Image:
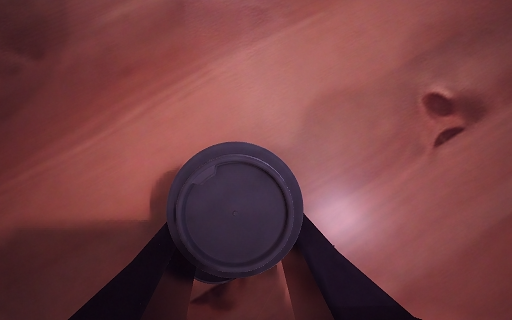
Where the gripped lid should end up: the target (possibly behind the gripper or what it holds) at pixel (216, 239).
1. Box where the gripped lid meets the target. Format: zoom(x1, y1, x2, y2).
zoom(120, 40, 400, 320)
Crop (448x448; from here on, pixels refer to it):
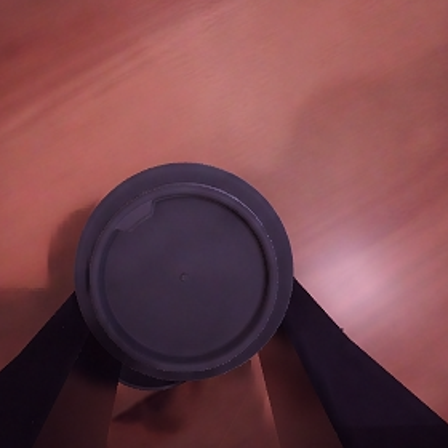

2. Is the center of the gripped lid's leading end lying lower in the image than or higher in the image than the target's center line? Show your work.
Leading end at x=185, y=269, target at x=153, y=319
Gap along the axis ≈ 29.0 mm
Pushed straight on, it lands at x=187, y=269
Its miss has a component of 49.3 px toward the top of the picture
Scale that way ≈ 4.54 px/mm
Offset = 49.3 / 4.54 = 10.9 mm
Final answer: Higher

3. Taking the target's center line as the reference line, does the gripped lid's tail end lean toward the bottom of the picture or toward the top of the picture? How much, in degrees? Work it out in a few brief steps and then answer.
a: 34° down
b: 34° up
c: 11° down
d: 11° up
Leading end at x=185, y=269
10 mm back along its center line: x=184, y=282
If it were straight, that would be at x=184, y=270
The difference has a component of 12.6 px toward the bottom of the picture
At about 6.74 px/mm, that's 12.6 / 6.74 = 1.9 mm
Its tail end leans asin(1.9 / 10) = 11° that way, so its leading end points toward the top of the picture
Final answer: c

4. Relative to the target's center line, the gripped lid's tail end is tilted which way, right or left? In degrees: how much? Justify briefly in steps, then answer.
Leading end at x=185, y=269
10 mm back along its center line: x=184, y=282
If it were straight, that would be at x=184, y=270
The difference has a component of 0.3 px right
At about 6.66 px/mm, that's 0.3 / 6.66 = 0.0 mm
Its tail end leans asin(0.0 / 10) = 0° that way
Final answer: 0°
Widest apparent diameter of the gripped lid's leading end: 215 px
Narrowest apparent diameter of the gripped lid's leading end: 212 px
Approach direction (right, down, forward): [-0.05, 0.15, 0.99]
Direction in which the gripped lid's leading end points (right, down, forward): [-0.05, -0.04, 1.00]
